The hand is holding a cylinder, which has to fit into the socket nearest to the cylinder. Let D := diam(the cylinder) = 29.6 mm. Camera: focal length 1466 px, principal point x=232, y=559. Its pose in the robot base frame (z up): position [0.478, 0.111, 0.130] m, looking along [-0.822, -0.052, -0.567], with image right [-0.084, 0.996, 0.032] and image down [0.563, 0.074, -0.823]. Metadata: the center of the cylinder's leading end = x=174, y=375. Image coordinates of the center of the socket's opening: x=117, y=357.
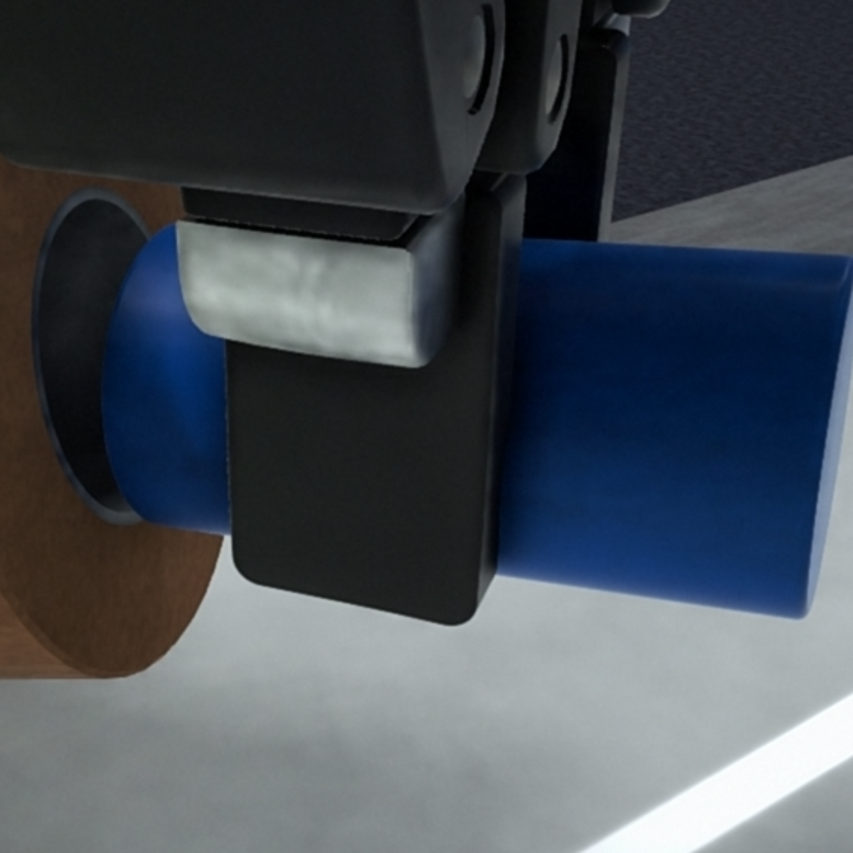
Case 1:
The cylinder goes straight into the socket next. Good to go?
Not yet. Swing the cylinder's rear end 10° up in the image and 3° away from the camera, pivoting on its leading end. Shift the cylinder 2.2 mm up in the image and 1.2 mm towards the camera. Then guide it straight in.
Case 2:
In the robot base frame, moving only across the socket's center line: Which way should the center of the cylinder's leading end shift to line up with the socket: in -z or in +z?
+z
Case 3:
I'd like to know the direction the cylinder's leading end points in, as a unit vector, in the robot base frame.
[-0.34, -0.93, -0.14]
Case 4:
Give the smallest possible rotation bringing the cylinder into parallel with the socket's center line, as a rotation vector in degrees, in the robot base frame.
[7, -4, 6]
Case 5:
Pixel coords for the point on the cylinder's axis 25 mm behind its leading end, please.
x=418, y=399
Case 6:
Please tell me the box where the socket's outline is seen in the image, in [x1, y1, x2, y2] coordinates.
[38, 198, 182, 512]
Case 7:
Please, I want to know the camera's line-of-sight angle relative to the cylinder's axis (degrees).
63°
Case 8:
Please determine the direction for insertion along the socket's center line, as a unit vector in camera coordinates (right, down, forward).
[-0.92, 0.04, 0.38]
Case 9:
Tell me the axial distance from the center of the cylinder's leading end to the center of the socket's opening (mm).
5.4 mm
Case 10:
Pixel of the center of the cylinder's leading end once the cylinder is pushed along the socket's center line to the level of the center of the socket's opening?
x=125, y=379
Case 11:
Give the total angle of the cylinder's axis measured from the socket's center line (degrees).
10°
